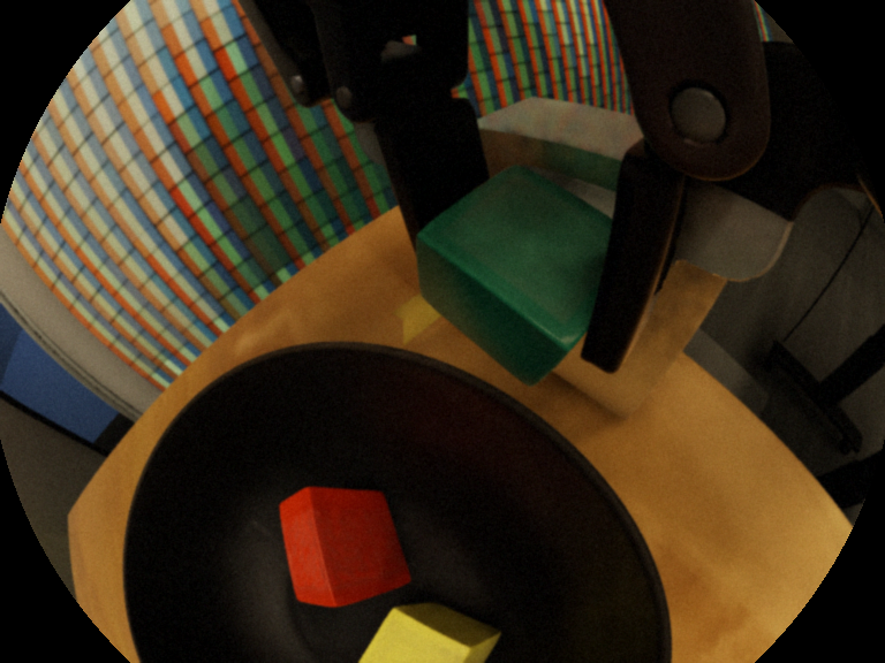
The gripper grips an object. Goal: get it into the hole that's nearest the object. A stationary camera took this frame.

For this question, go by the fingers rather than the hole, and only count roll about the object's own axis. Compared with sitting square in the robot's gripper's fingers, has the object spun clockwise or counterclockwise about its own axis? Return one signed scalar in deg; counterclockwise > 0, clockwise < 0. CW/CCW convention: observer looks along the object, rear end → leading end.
-15.2
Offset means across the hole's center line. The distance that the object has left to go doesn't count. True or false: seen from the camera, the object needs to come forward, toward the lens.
True
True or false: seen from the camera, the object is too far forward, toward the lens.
False
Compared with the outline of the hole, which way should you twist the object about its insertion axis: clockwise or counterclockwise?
Twist it counterclockwise.
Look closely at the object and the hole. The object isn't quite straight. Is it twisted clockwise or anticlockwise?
clockwise
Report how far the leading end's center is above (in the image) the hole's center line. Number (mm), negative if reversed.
+2
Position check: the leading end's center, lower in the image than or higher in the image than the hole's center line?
Higher
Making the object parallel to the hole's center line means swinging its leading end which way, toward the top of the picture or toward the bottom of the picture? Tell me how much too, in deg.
0.5° up
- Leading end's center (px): (565, 228)
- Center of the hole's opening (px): (580, 225)
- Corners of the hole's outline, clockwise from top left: (516, 161), (662, 211), (636, 293), (523, 237)
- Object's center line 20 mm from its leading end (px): (517, 276)
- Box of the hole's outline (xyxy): [516, 161, 662, 293]
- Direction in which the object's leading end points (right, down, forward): [0.70, -0.66, 0.27]
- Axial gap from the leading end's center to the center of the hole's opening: 3 mm
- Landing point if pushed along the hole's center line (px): (572, 222)
